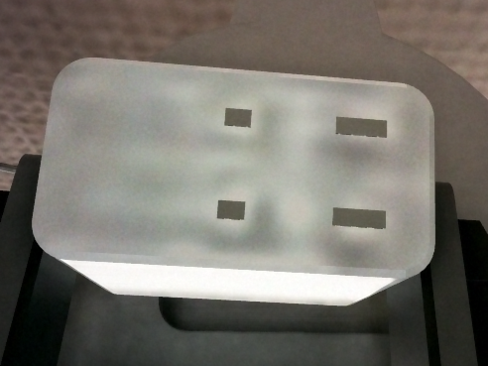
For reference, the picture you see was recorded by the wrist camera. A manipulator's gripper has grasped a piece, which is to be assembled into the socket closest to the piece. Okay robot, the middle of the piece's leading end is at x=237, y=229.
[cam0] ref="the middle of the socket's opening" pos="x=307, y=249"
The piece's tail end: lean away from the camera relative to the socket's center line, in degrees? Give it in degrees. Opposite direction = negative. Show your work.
If it were straight, the piece would be seen about 16° from end-on
It's seen about 10° from end-on
Its tail end leans 16 - 10 = 6° closer to the camera, so its leading end points farther from the camera
Answer: -6
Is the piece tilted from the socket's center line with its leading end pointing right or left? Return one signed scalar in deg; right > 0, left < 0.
-1
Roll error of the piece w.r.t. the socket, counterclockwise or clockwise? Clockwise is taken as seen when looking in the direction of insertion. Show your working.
Across its leading end, its midline runs from x=101, y=221 to x=368, y=237
Matched to the socket, that would run from x=101, y=225 to x=368, y=233
So it's rolled about 2° clockwise
Answer: Clockwise
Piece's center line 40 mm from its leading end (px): x=242, y=181
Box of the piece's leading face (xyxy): [92, 152, 369, 307]
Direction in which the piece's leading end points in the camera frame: [-0.12, 0.28, 0.95]
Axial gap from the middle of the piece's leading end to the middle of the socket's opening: 5.8 mm
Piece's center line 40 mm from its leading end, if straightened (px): x=243, y=153
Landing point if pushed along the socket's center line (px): x=237, y=237
